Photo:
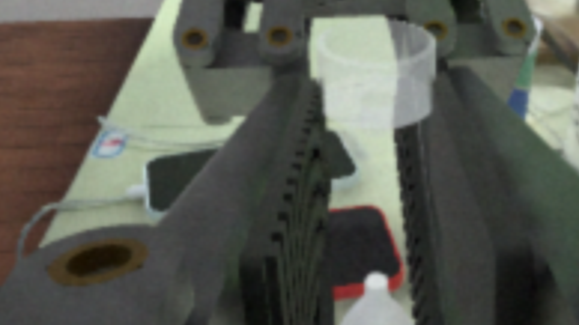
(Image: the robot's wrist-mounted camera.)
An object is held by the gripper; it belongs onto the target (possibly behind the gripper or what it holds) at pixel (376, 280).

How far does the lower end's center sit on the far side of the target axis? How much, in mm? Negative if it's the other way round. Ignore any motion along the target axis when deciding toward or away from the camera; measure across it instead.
1.6

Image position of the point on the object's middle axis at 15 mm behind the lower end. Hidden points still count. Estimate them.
(376, 50)

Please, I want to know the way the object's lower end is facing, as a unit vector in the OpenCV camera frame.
[0.00, 0.82, 0.57]

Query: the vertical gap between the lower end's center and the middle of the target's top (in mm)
34.8 mm

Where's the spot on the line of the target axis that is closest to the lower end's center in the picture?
(376, 134)

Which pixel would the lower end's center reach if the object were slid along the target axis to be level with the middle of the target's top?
(376, 275)
